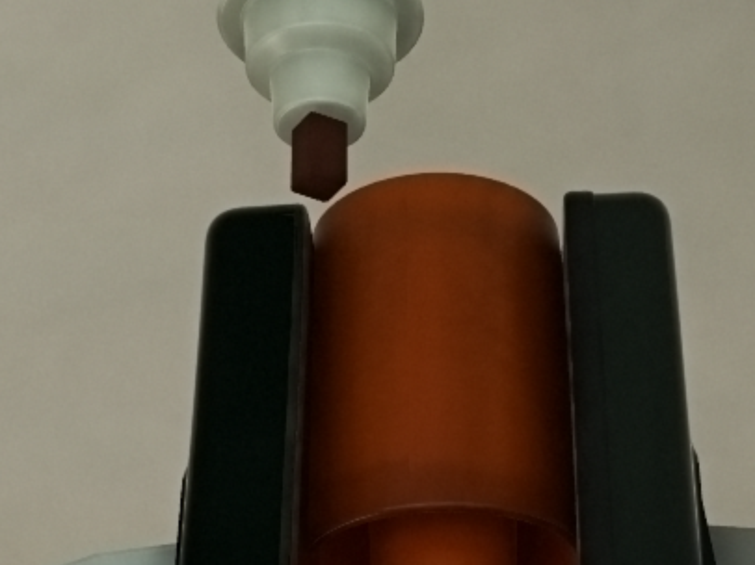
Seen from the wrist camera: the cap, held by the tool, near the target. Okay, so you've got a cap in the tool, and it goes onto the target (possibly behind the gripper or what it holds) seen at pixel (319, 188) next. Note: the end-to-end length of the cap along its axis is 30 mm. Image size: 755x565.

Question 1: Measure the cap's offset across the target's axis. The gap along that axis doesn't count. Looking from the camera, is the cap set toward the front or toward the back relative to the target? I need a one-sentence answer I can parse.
It is set toward the front.
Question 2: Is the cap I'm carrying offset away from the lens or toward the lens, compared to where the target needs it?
It's offset toward the lens.
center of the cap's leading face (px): [434, 239]
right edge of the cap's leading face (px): [559, 238]
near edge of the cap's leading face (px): [437, 169]
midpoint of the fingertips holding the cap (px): [439, 273]
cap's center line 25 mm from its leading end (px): [443, 556]
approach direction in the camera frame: [0.01, -0.85, 0.53]
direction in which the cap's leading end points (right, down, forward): [0.01, -0.85, 0.53]
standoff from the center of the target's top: 10.8 mm
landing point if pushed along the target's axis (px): [431, 120]
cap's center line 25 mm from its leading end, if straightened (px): [444, 557]
